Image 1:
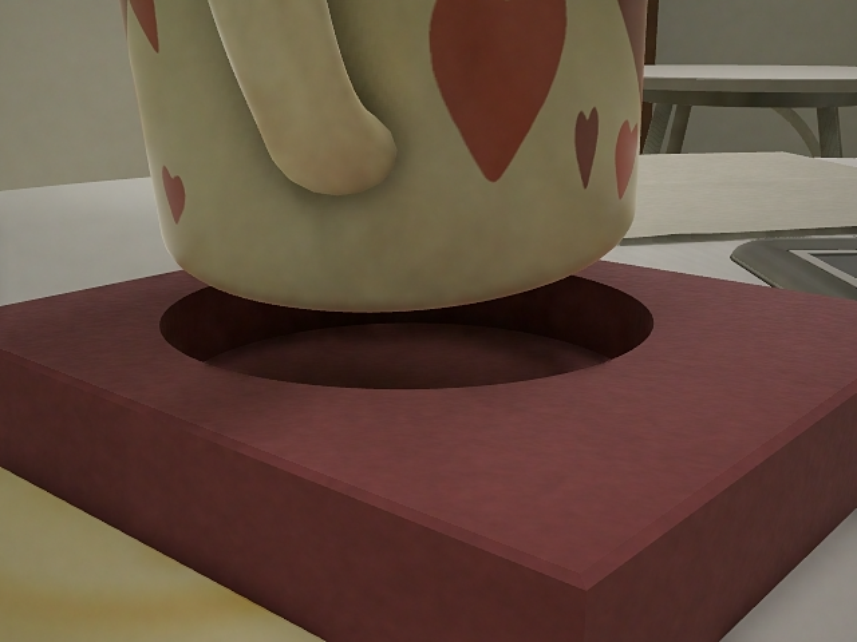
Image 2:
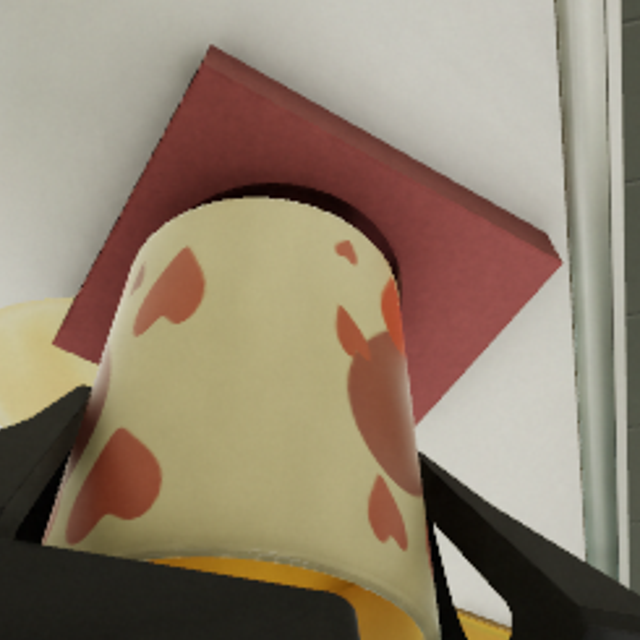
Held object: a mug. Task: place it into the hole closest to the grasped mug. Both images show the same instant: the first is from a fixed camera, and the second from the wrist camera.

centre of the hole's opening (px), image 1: [407, 309]
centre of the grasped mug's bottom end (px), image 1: [400, 222]
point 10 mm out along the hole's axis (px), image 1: [407, 251]
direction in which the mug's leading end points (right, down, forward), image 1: [0.05, 0.90, 0.43]
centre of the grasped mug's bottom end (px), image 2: [263, 297]
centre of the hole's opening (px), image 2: [275, 295]
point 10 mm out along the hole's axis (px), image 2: [274, 314]
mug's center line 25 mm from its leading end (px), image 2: [257, 363]
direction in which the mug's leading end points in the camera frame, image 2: [0.03, -0.62, 0.79]
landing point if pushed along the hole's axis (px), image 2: [266, 273]
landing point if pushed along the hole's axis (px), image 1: [400, 296]

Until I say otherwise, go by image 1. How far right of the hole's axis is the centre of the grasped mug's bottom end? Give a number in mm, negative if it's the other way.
-1

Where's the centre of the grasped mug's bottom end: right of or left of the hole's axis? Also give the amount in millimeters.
1 mm left

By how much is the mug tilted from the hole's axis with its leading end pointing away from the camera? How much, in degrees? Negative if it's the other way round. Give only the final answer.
9.7

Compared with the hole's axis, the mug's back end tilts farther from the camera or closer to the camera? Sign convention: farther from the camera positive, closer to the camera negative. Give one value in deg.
-9.7

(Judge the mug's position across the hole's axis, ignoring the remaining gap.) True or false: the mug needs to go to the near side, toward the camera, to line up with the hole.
True

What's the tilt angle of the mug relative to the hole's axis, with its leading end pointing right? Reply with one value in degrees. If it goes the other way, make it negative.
2.9

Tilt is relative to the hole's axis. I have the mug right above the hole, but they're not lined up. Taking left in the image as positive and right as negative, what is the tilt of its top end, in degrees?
2.9°

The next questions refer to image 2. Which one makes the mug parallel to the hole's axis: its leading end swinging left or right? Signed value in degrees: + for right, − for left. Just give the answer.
0.0
